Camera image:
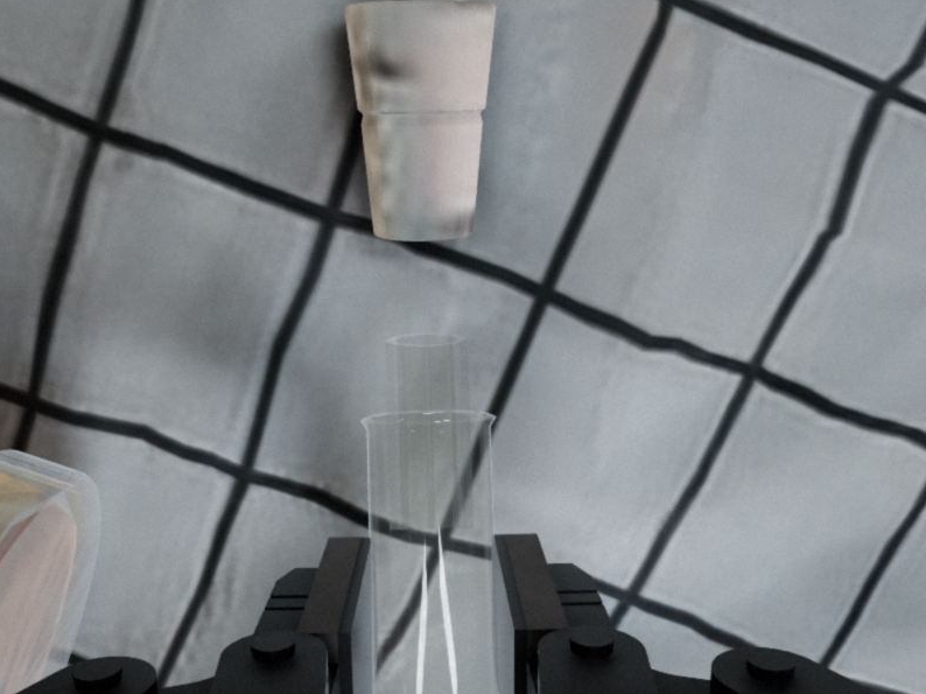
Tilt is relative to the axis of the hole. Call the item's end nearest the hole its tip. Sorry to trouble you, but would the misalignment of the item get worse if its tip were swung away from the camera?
Yes
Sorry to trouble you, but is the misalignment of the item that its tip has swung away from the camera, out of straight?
Yes
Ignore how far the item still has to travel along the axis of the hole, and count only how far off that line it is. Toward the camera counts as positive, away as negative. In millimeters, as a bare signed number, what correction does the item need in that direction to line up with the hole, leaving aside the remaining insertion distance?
2.2
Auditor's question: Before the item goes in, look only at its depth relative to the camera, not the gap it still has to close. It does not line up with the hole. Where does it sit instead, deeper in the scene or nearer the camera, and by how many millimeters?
Deeper in the scene, 2.2 mm
